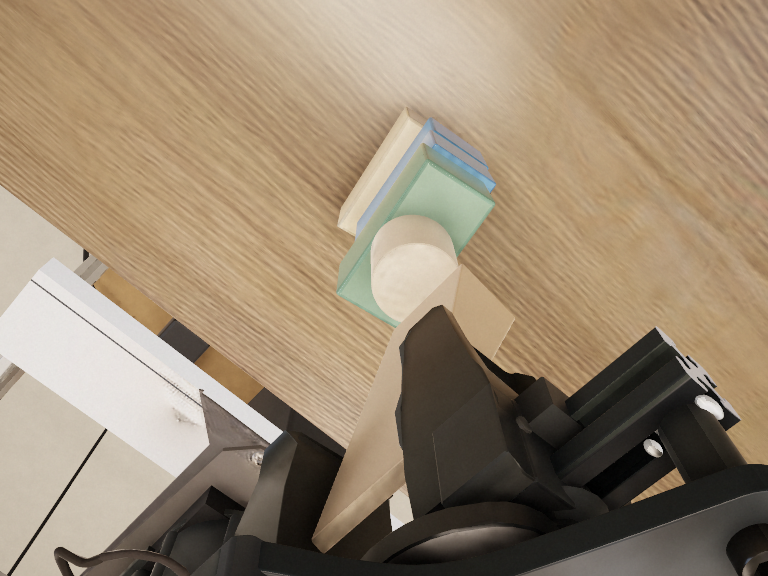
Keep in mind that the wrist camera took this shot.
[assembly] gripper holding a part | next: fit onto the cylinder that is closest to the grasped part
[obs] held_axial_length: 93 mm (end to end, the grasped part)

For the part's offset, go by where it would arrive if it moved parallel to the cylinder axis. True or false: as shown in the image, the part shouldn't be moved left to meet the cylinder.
False
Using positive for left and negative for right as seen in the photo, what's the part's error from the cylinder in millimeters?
-8.2 mm
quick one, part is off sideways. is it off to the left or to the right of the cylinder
to the right
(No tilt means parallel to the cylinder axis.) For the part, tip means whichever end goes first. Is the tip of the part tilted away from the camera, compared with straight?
Yes
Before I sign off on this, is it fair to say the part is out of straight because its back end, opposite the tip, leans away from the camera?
No
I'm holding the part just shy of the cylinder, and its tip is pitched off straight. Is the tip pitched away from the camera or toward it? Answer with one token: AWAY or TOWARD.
AWAY
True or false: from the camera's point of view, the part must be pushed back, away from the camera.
True
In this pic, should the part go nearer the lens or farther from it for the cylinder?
Farther
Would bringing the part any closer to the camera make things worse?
Yes
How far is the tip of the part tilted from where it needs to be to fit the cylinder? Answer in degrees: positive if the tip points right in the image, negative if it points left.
+12.2°
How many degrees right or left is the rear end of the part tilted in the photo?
12.2° left.
